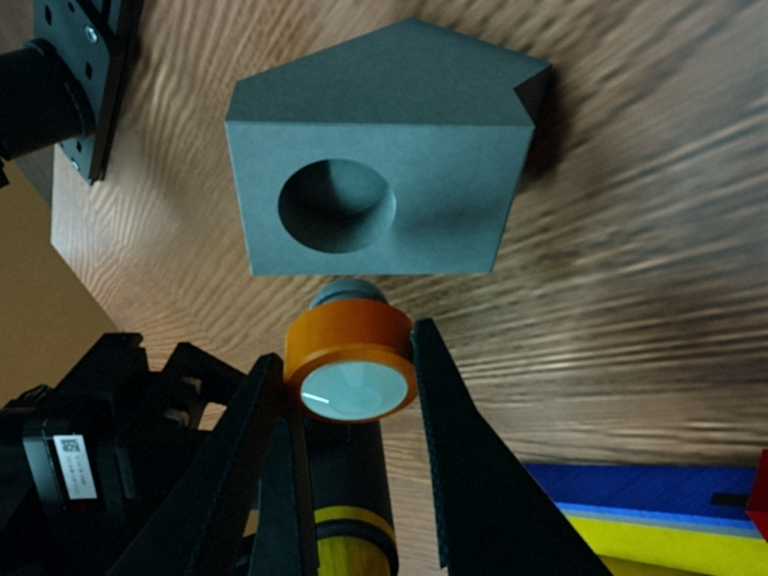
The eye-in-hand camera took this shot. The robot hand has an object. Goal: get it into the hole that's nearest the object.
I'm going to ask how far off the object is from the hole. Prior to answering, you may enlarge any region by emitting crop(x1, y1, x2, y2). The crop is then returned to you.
crop(180, 110, 550, 480)
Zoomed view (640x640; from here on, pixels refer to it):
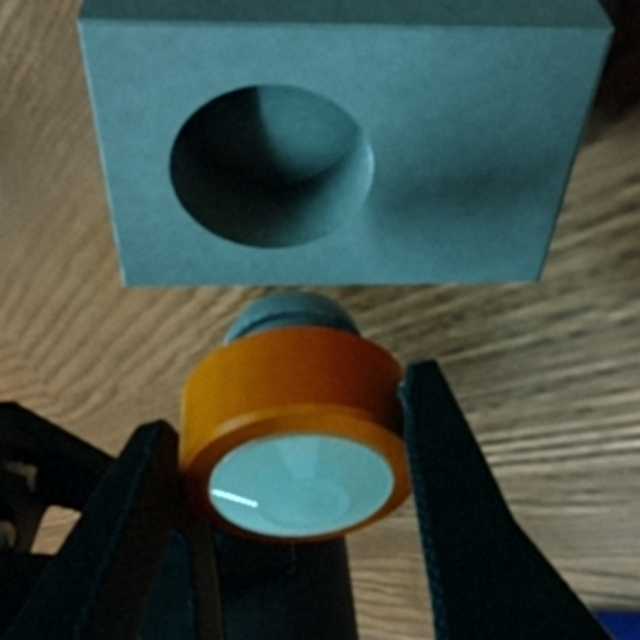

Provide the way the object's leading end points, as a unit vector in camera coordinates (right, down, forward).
[-0.09, -0.72, 0.69]

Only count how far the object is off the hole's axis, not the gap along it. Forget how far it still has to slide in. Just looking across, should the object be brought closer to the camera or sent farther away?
closer

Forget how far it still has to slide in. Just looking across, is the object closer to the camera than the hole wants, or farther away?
farther away

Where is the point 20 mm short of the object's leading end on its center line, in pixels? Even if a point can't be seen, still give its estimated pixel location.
(299, 439)

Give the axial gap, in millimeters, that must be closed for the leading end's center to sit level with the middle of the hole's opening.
26.1 mm

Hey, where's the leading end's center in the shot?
(293, 331)

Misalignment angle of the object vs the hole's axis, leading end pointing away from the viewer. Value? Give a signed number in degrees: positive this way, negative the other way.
0

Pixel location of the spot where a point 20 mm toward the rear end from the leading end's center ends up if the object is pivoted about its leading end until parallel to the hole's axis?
(298, 439)

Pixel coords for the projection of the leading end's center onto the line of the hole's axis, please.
(275, 283)

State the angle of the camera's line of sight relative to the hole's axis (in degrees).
37

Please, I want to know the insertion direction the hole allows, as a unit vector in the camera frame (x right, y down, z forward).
[-0.08, -0.71, 0.69]

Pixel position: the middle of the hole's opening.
(272, 173)

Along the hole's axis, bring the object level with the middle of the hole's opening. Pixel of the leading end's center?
(288, 220)
